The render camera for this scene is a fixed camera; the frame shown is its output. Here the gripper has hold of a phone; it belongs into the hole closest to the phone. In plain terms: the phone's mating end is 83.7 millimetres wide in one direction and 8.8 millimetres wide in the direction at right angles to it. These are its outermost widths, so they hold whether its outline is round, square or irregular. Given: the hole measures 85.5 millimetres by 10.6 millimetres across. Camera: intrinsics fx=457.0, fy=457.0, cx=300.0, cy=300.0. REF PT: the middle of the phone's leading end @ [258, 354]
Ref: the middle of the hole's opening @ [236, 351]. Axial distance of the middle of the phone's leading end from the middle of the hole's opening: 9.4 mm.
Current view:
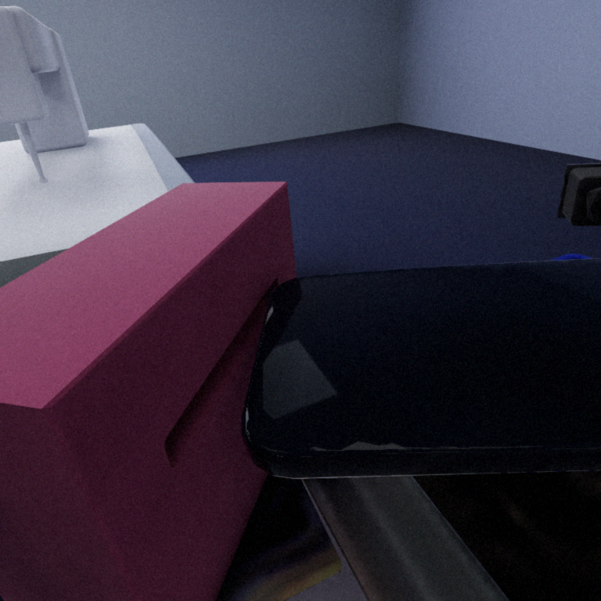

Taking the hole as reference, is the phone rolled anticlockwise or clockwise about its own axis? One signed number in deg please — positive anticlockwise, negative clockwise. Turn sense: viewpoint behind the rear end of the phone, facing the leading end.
1
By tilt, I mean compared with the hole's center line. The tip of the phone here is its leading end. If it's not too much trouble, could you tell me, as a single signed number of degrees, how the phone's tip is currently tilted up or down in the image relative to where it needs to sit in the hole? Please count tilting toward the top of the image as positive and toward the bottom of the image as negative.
-8°
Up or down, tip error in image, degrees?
Down 8°
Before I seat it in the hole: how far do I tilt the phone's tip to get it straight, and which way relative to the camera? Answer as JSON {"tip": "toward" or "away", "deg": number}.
{"tip": "away", "deg": 9}
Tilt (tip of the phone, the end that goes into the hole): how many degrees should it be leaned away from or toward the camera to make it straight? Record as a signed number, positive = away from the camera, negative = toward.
9°
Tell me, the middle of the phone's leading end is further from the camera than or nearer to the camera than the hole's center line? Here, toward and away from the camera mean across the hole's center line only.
Nearer
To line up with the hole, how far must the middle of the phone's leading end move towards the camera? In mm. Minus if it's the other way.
-6
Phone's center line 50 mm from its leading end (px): [430, 345]
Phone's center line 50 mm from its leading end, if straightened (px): [433, 371]
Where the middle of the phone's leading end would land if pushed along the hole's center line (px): [229, 351]
